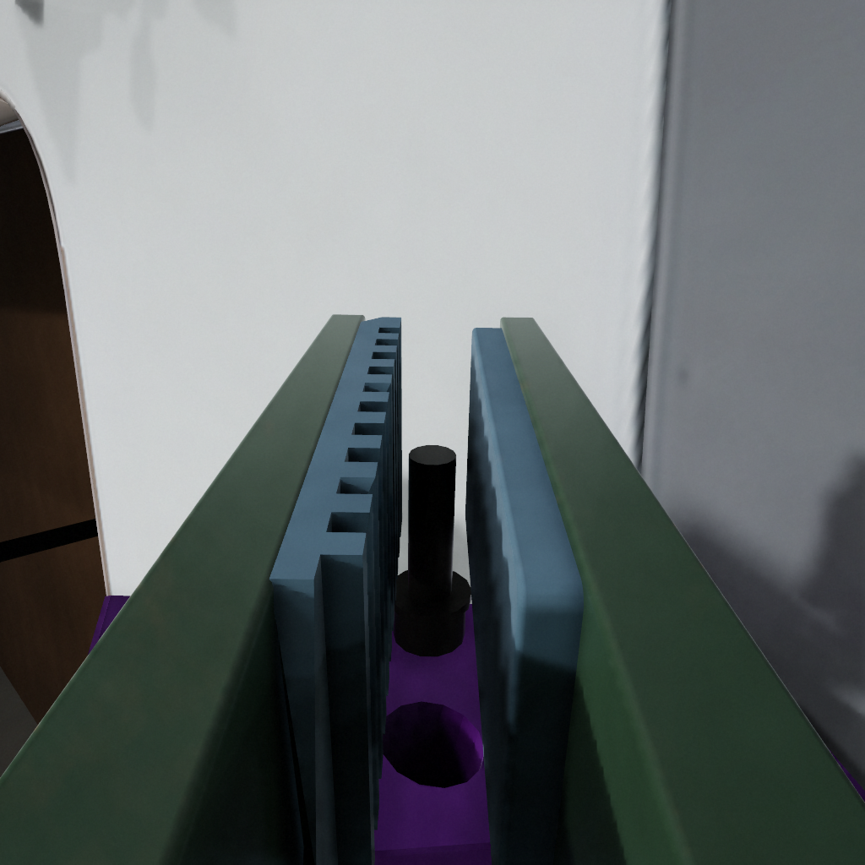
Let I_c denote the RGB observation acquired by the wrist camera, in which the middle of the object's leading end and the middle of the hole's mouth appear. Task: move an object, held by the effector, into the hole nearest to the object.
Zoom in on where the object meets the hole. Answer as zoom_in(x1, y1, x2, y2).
zoom_in(170, 355, 680, 865)
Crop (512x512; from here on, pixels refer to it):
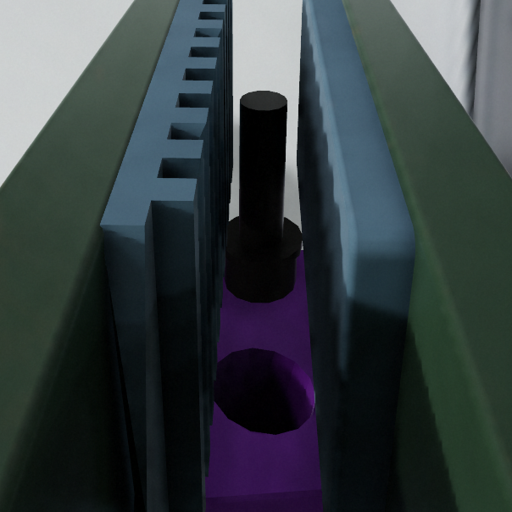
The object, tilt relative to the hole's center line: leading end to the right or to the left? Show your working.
Leading end at (260, 279)
20 mm back along its center line: (263, 125)
If it were straight, that would be at (296, 129)
The difference has a component of 33.0 px to the left
At about 9.45 px/mm, that's 33.0 / 9.45 = 3.5 mm
Its rear end leans asin(3.5 / 20) = 10° that way, so its leading end points to the right
Final answer: Right
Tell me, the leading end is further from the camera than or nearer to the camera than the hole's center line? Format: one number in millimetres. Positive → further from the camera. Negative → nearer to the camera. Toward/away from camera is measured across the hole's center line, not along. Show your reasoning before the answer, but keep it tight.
Leading end at (260, 279), hole at (263, 388)
Gap along the axis ≈ 13.8 mm
Pushed straight in, it lands at (238, 367)
Its miss has a component of 13.7 px further from the camera
Scale that way ≈ 6.22 px/mm
Offset = 13.7 / 6.22 = 2.2 mm
Final answer: 2.2
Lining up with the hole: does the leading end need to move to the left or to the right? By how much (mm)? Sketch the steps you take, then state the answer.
Leading end at (260, 279), hole at (263, 388)
Gap along the axis ≈ 13.8 mm
Pushed straight in, it lands at (238, 367)
Its miss has a component of 29.3 px to the left
Scale that way ≈ 8.2 px/mm
Offset = 29.3 / 8.2 = 3.6 mm
Final answer: 3.6 mm right
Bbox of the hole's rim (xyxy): [210, 347, 316, 434]
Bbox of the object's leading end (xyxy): [224, 257, 295, 302]
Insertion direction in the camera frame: [-0.19, 0.90, 0.39]
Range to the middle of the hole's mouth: 9.5 cm
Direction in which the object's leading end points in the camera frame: [-0.02, 0.92, 0.40]
